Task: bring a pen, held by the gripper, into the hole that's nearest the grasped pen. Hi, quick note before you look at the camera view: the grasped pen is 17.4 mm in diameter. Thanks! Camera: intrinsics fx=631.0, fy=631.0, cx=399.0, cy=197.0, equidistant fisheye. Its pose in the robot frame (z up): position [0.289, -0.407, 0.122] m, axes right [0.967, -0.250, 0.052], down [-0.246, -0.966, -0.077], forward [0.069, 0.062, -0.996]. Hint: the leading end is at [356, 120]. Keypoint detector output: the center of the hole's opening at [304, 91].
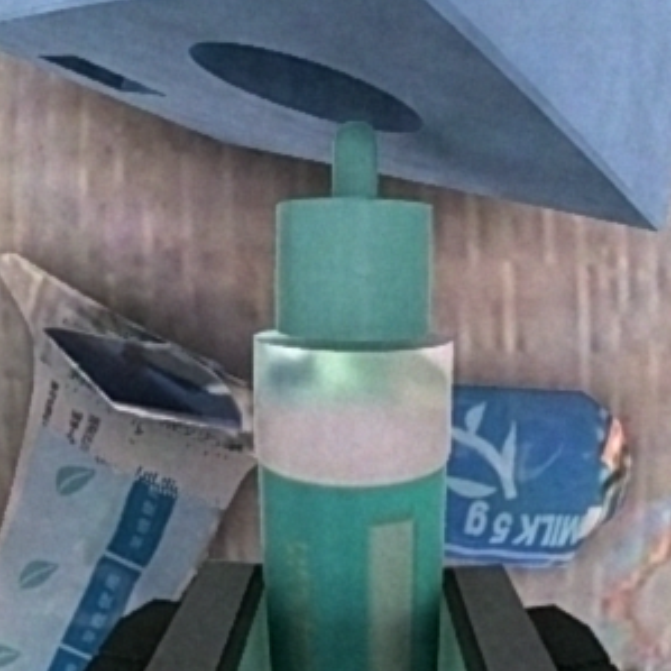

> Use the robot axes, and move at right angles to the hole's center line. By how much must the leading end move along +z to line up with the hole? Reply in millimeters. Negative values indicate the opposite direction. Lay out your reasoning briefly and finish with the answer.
Move right ≈ -5.2 mm, along [0.85, -0.51, -0.12]
Move to the far side ≈ 0.1 mm, along [-0.10, 0.06, -0.99]
z: -5.2 × -0.12 + 0.1 × -0.99 = 0.5 mm
Final answer: 0.5
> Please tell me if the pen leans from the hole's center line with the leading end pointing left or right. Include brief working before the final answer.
Leading end at [356, 120]
50 mm back along its center line: [355, 637]
If it were straight, that would be at [216, 608]
The difference has a component of 136.9 px right
At about 10.1 px/mm, that's 136.9 / 10.1 = 13.6 mm
Its tail end leans asin(13.6 / 50) = 16° that way, so its leading end points left
Final answer: left
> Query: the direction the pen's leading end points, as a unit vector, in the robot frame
[0.26, 0.97, -0.02]
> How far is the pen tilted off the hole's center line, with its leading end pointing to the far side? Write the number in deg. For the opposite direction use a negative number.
3
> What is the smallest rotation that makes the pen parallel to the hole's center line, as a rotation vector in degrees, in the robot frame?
[1, -1, -16]
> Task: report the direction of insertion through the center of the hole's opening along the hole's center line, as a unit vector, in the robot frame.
[0.52, 0.86, 0.00]
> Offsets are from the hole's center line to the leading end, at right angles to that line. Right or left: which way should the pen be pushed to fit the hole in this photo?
It should be pushed to the left.
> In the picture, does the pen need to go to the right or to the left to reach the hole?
It needs to go to the left.
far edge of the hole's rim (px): [302, 112]
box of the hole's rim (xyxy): [189, 41, 423, 132]
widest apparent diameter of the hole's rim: 245 px
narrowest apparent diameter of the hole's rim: 52 px
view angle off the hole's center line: 78°
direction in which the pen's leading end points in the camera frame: [0.01, -0.99, 0.10]
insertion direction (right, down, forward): [0.29, -0.95, 0.09]
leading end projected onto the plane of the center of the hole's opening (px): [360, 108]
